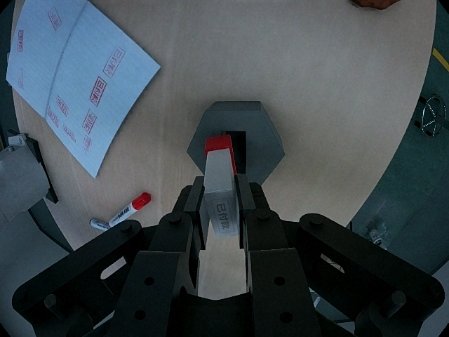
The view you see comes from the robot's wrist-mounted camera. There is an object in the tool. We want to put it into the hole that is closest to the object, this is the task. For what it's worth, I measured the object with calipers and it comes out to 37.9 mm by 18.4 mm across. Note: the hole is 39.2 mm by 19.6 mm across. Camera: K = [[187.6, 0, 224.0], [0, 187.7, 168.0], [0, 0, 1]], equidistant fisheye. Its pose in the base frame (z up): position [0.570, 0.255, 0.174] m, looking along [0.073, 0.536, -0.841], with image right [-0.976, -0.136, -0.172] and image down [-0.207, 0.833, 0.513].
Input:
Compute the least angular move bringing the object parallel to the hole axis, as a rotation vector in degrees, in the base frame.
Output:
[-2, 11, 0]
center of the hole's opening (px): (234, 153)

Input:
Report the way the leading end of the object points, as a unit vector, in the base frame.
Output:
[0.19, 0.03, -0.98]

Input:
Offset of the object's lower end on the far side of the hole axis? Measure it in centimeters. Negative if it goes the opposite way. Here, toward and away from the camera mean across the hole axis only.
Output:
0.39

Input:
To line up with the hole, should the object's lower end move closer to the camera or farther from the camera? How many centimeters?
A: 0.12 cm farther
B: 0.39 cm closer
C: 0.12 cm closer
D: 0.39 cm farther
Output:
B

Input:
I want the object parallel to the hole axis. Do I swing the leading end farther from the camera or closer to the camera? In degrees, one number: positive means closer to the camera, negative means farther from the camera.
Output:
4

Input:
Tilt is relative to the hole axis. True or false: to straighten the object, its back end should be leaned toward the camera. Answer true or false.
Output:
false

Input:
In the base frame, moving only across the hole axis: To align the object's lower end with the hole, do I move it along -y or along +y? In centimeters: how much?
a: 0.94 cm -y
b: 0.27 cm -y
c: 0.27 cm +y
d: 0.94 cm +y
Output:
b
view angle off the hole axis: 27 degrees

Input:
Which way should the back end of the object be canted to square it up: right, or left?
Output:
It should be canted left.

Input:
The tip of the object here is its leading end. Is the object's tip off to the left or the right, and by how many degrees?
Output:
The left, 10°
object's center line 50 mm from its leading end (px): (223, 197)
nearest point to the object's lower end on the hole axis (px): (233, 156)

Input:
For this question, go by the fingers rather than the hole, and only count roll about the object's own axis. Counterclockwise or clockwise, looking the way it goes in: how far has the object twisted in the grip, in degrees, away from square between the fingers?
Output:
counterclockwise, 7 degrees

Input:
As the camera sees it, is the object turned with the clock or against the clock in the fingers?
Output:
against

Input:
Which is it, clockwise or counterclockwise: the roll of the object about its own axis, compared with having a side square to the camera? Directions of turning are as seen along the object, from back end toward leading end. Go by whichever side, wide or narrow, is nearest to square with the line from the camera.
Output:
counterclockwise
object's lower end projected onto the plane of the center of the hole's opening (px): (223, 154)
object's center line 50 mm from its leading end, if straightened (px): (207, 197)
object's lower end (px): (222, 157)

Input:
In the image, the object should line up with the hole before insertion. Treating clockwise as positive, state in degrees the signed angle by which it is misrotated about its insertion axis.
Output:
-7°
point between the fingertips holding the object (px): (222, 196)
